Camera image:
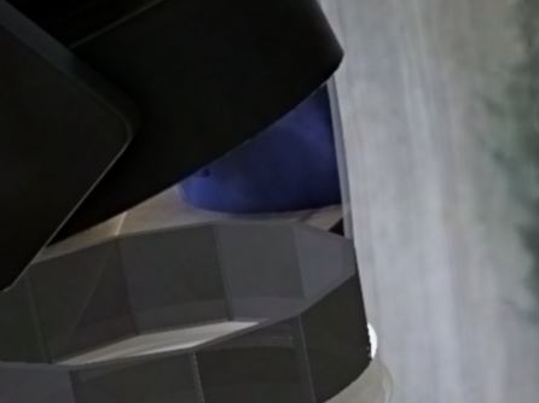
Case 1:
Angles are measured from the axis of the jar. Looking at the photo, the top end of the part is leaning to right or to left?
left
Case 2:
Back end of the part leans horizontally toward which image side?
Left
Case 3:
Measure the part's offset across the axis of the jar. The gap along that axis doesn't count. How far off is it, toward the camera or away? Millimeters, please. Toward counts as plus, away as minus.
-2 mm
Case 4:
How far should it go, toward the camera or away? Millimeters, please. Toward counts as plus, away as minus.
+2 mm
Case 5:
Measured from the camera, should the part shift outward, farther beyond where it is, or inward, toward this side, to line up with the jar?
Inward
